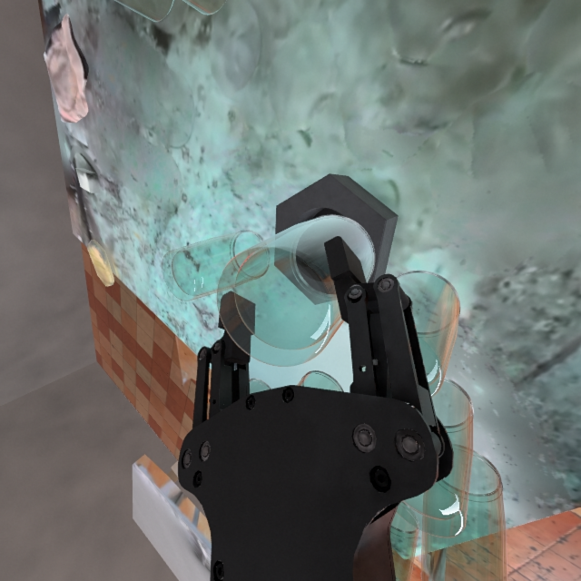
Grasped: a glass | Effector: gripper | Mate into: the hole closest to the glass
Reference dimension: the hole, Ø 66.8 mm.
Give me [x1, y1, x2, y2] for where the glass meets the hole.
[130, 60, 480, 410]
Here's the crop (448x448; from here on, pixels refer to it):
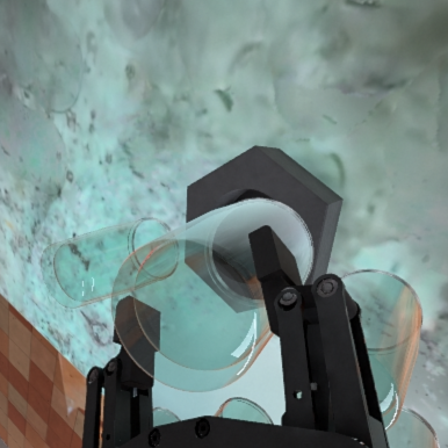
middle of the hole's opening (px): (244, 238)
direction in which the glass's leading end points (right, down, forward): [0.37, -0.31, 0.87]
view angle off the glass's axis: 17°
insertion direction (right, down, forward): [0.54, -0.31, 0.78]
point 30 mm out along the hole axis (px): (223, 246)
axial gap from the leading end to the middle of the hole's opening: 24.8 mm
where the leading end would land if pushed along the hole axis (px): (273, 245)

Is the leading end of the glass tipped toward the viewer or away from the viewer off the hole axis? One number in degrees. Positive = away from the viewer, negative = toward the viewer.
11

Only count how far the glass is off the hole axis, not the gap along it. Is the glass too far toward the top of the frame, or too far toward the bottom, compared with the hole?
Too far toward the bottom

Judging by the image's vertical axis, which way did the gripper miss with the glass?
Down

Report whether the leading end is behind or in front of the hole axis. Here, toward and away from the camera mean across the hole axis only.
in front
